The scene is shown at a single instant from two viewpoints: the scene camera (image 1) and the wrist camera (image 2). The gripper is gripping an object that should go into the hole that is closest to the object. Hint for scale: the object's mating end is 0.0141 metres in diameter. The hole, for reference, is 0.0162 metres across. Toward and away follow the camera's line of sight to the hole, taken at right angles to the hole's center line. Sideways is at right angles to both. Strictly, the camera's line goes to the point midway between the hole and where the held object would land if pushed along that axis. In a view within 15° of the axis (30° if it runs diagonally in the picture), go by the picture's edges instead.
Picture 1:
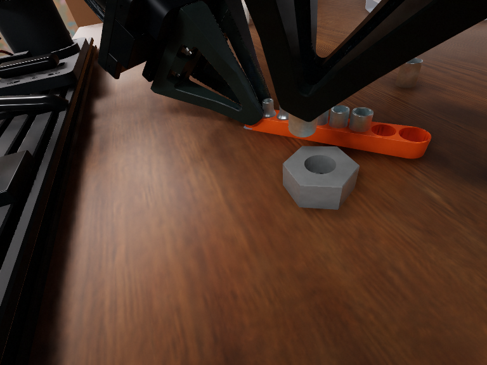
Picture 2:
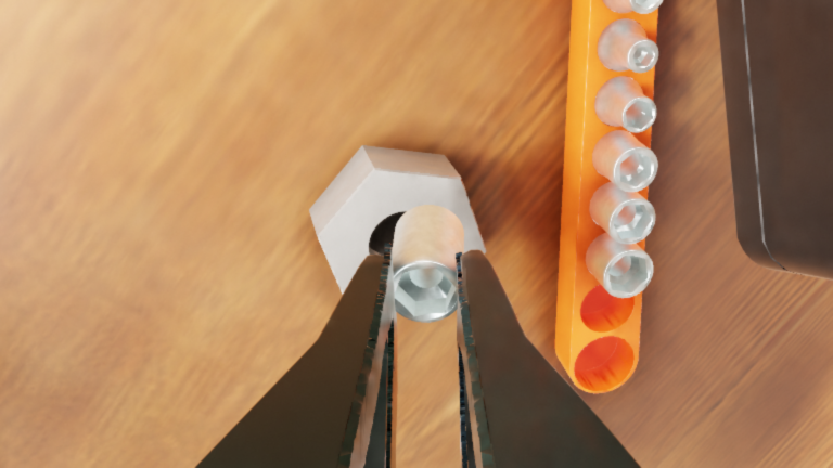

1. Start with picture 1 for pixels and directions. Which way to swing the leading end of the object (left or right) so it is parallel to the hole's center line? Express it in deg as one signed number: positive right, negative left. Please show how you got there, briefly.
Leading end at (302, 127)
10 mm back along its center line: (304, 112)
If it were straight, that would be at (302, 108)
The difference has a component of 1.5 px right
At about 2.18 px/mm, that's 1.5 / 2.18 = 0.7 mm
Its tail end leans asin(0.7 / 10) = 4° that way, so its leading end points left
Answer: 4

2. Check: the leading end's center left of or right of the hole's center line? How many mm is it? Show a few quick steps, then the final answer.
Leading end at (302, 127), hole at (320, 164)
Gap along the axis ≈ 19.1 mm
Pushed straight in, it lands at (300, 158)
Its miss has a component of 19.6 px left
Scale that way ≈ 1.92 px/mm
Offset = 19.6 / 1.92 = 10.2 mm
Answer: left, 10.2 mm

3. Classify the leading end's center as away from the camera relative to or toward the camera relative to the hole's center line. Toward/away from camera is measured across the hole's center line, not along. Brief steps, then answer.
Picture 1: leading end at (302, 127), hole at (320, 164)
Picture 2: leading end at (429, 233), hole at (404, 245)
Let g be the gap along the axis, d the offset away from picture 1's camera, and s the offset to the right in picture 1
s ≈ -10.2 mm
In picture 1 it looks 17.4 mm out along the axis: 0.79 g + 0.61 d + 0.03 s = 17.4
In picture 2 it looks 5.5 mm across the axis (right is positive): 0.99 d - 0.12 s = 5.5
Solving: g = 19.1 mm, d = 4.3 mm
Answer: away

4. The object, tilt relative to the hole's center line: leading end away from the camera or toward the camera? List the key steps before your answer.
If it were straight, the object would be seen about 60° from end-on
It's seen about 43° from end-on
Its tail end leans 60 - 43 = 17° toward the camera, so its leading end points away from the camera
Answer: away
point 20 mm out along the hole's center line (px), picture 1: (323, 130)
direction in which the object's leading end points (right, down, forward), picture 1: [0.10, 0.52, 0.85]
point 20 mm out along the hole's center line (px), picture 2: (424, 285)
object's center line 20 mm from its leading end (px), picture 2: (426, 291)
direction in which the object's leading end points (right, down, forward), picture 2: [0.04, -0.53, 0.84]
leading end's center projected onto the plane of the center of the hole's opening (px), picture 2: (409, 198)
